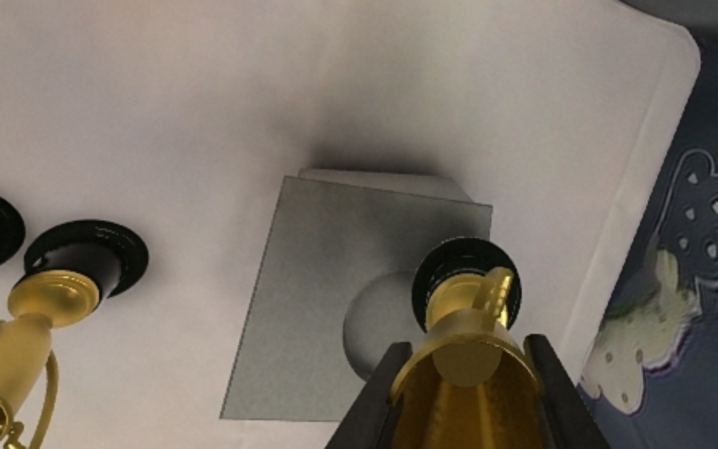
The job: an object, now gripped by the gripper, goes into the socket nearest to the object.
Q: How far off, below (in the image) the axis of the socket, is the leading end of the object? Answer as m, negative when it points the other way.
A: -0.017
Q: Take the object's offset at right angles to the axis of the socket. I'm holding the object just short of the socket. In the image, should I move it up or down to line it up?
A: down
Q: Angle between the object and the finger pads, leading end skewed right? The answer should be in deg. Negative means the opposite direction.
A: -1
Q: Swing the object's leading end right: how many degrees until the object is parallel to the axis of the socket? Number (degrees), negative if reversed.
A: -10
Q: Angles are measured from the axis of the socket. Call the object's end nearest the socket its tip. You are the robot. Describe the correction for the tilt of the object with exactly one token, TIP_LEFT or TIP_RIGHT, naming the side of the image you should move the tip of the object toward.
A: TIP_LEFT
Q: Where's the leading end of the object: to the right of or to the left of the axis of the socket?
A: right
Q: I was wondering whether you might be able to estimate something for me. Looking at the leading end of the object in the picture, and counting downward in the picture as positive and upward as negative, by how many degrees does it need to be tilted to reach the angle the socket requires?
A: +6°
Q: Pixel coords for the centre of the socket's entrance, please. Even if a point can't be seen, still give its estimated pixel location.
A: (401, 326)
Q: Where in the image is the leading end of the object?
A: (466, 292)
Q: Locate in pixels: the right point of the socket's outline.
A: (457, 323)
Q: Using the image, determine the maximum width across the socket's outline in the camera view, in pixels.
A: 126 px
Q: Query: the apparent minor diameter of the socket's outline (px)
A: 111 px
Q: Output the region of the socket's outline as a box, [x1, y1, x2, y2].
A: [342, 268, 456, 390]
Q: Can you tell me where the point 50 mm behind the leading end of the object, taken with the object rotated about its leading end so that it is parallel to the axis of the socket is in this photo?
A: (495, 315)
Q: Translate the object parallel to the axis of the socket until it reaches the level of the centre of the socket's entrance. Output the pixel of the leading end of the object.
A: (458, 286)
